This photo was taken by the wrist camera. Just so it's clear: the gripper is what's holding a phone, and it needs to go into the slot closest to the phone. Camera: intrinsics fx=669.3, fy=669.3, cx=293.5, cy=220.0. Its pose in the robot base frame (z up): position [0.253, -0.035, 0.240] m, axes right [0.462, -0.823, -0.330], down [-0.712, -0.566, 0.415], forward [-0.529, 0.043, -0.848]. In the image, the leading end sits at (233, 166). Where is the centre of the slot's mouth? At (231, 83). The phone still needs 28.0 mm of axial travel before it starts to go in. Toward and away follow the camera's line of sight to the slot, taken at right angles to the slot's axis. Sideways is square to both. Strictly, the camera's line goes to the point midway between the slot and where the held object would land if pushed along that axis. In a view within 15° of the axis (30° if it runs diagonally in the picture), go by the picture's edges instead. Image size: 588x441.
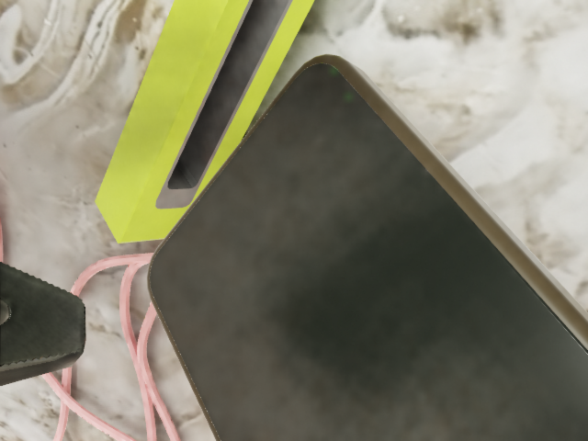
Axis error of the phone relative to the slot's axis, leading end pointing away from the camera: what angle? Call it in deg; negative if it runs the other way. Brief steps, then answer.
If it were straight, the phone would be seen about 54° from end-on
It's seen about 50° from end-on
Its rear end leans 54 - 50 = 4° toward the camera, so its leading end points away from the camera
Final answer: 4
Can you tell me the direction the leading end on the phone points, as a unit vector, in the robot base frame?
[-0.01, 0.80, -0.60]
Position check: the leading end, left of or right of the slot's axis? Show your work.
Leading end at (233, 166), slot at (231, 83)
Gap along the axis ≈ 28.0 mm
Pushed straight in, it lands at (182, 96)
Its miss has a component of 46.5 px left
Scale that way ≈ 3.71 px/mm
Offset = 46.5 / 3.71 = 12.5 mm
Final answer: left
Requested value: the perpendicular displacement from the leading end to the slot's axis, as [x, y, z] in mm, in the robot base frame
[5.6, -7.1, -11.5]
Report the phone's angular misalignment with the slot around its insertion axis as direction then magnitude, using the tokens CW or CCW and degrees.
CW 14
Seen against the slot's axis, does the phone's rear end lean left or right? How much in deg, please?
left, 2°
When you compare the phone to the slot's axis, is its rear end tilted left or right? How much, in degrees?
left, 2°
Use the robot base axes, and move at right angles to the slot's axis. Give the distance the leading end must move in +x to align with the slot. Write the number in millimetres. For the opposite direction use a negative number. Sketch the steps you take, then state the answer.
Move right ≈ 12.5 mm, along [0.81, -0.31, -0.50]
Move away from the camera ≈ 7.6 mm, along [-0.59, -0.43, -0.69]
x: 12.5 × 0.81 + 7.6 × -0.59 = 5.6 mm
Final answer: 5.6
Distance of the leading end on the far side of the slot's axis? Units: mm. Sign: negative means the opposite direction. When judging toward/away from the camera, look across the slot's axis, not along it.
-7.6
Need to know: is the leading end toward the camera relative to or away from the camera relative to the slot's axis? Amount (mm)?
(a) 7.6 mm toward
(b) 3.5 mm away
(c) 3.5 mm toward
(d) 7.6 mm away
a
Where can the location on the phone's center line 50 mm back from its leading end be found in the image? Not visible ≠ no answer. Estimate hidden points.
(336, 326)
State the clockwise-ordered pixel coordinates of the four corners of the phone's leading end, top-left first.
(307, 51), (331, 66), (172, 261), (144, 257)
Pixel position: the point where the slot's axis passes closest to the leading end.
(284, 149)
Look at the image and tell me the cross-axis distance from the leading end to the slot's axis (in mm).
14.6 mm
